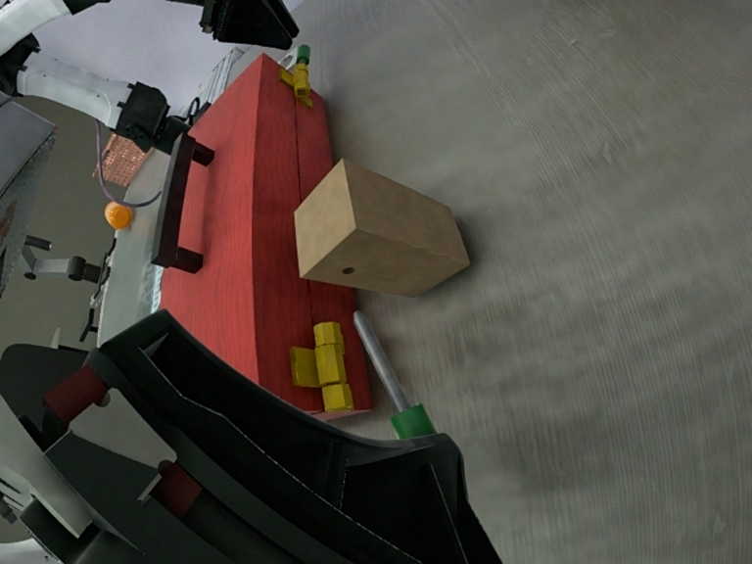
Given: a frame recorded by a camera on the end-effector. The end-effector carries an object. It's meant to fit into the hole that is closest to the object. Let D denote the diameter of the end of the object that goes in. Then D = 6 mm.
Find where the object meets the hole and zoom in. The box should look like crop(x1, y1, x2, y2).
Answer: crop(290, 230, 470, 410)
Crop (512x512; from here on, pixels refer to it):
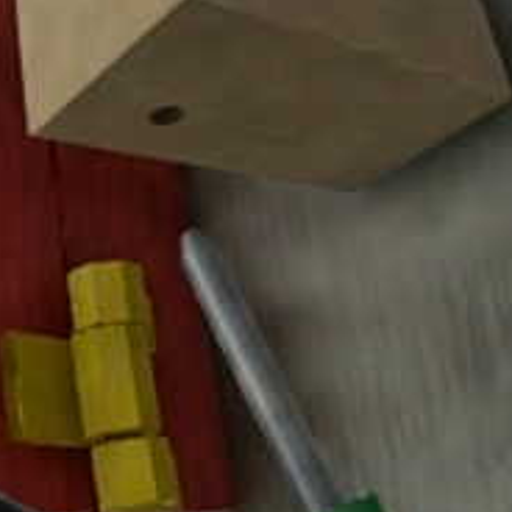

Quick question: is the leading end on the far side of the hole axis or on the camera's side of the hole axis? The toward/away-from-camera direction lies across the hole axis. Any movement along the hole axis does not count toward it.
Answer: Camera's side

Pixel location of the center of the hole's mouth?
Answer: (167, 115)

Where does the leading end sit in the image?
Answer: (189, 233)

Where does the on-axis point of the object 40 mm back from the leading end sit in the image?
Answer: (302, 465)

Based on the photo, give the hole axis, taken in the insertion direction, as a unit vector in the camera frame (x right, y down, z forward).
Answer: [-0.19, -0.89, 0.42]

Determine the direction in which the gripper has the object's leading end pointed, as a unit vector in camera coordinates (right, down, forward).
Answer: [-0.42, -0.81, 0.41]

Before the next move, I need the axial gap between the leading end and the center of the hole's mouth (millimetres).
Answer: 23 mm

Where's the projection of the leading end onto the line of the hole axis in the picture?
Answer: (190, 243)

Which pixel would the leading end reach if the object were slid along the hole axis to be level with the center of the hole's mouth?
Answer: (166, 103)

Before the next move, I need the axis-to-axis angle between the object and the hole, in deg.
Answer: 14°
